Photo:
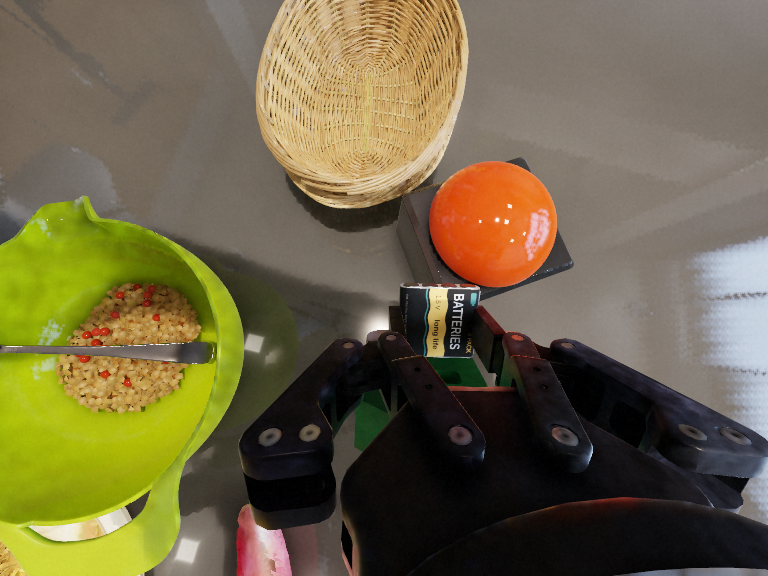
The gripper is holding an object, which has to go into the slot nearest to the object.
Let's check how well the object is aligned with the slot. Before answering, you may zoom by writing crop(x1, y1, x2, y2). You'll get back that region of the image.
crop(320, 250, 480, 410)
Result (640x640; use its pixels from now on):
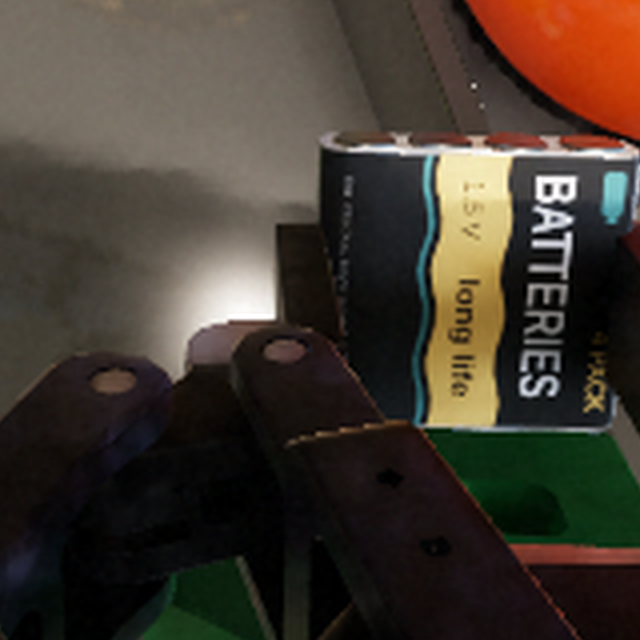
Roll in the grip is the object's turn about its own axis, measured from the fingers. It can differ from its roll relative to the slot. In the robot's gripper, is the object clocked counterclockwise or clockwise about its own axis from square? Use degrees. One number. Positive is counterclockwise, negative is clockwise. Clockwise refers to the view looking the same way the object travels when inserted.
0
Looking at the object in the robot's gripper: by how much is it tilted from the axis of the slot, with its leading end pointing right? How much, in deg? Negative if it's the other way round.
4
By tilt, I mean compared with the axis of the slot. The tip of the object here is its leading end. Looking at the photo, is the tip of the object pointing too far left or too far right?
It's pointing too far right.
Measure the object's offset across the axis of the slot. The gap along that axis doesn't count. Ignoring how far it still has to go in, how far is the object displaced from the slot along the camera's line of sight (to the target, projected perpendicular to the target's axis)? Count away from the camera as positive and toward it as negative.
+3 mm
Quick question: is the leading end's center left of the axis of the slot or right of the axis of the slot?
right
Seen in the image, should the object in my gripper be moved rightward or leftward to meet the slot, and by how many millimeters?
Leftward, 6 mm
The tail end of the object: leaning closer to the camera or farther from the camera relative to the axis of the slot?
farther
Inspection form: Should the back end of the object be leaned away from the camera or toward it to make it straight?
The back end should be leaned 5° toward the camera.
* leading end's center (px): (458, 416)
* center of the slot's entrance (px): (409, 501)
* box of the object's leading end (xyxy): [308, 397, 619, 437]
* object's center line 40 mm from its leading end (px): (476, 159)
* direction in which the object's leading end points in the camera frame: [-0.02, 0.97, 0.23]
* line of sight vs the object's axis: 64 degrees
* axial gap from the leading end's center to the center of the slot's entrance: 14 mm
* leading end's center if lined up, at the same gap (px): (420, 422)
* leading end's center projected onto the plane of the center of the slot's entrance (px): (447, 495)
